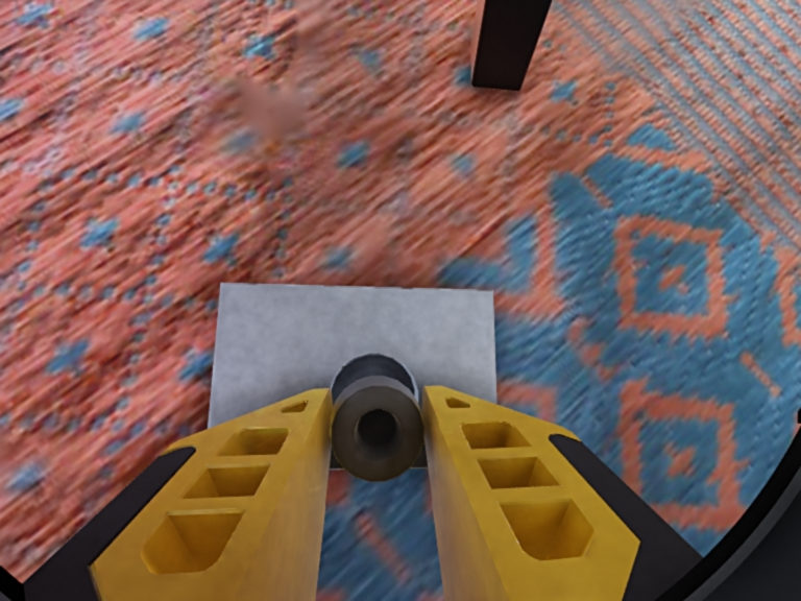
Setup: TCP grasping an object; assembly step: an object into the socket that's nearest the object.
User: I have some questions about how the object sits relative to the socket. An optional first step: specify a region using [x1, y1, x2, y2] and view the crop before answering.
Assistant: [270, 260, 520, 510]
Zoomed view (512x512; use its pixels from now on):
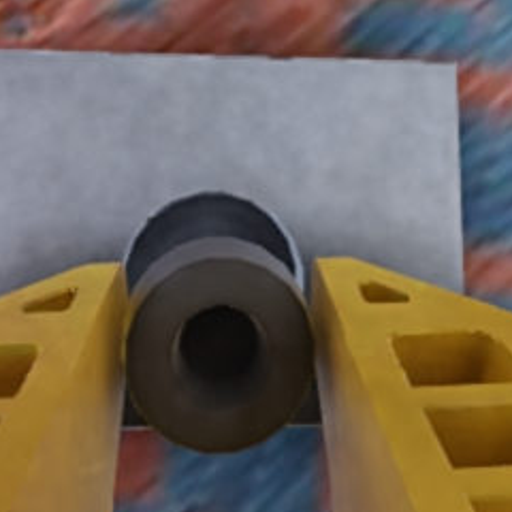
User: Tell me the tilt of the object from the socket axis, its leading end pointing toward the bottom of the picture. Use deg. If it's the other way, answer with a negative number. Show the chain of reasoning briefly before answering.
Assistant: Leading end at (216, 329)
10 mm back along its center line: (220, 348)
If it were straight, that would be at (219, 342)
The difference has a component of 6.1 px toward the bottom of the picture
At about 8.4 px/mm, that's 6.1 / 8.4 = 0.7 mm
Its back end leans asin(0.7 / 10) = 4° that way, so its leading end points toward the top of the picture
=> -4
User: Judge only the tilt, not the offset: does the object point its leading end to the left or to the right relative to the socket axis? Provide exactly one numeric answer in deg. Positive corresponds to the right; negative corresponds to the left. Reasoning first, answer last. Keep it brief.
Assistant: Leading end at (216, 329)
10 mm back along its center line: (220, 348)
If it were straight, that would be at (219, 342)
The difference has a component of 1.1 px to the right
At about 8.06 px/mm, that's 1.1 / 8.06 = 0.1 mm
Its back end leans asin(0.1 / 10) = 1° that way, so its leading end points to the left
=> -1
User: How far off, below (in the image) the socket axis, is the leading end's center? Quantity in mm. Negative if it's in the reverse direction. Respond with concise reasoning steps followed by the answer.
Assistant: Leading end at (216, 329), socket at (212, 284)
Gap along the axis ≈ 3.0 mm
Pushed straight in, it lands at (216, 326)
Its miss has a component of 42.2 px toward the bottom of the picture
Scale that way ≈ 7.29 px/mm
Offset = 42.2 / 7.29 = 5.8 mm
=> 5.8
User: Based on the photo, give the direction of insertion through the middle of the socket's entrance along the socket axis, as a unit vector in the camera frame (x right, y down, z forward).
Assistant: [-0.09, 0.16, 0.98]
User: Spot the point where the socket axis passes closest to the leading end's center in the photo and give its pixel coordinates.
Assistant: (212, 286)
